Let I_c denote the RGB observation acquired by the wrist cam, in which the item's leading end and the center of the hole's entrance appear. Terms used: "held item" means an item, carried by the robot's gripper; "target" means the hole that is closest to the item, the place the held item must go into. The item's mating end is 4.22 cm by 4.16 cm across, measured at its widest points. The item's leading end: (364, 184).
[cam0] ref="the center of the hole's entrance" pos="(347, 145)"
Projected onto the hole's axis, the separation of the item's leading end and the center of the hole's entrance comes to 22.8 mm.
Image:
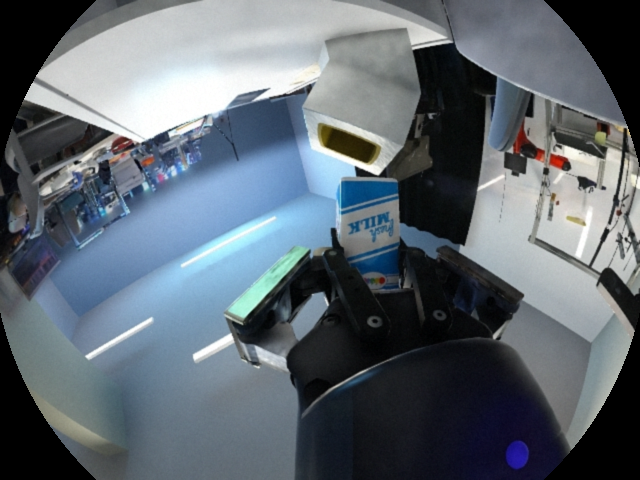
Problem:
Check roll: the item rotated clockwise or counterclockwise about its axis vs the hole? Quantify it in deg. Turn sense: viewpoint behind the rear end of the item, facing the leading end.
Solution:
2° clockwise
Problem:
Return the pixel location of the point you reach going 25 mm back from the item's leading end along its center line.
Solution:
(365, 218)
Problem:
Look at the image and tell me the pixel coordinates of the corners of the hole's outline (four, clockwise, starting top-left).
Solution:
(320, 123), (379, 146), (368, 164), (322, 146)
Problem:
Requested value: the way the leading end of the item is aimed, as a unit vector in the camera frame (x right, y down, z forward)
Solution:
[0.00, -1.00, 0.01]
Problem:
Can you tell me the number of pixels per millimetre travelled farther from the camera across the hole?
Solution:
0.5
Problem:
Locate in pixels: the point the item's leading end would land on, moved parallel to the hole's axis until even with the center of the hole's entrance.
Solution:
(374, 157)
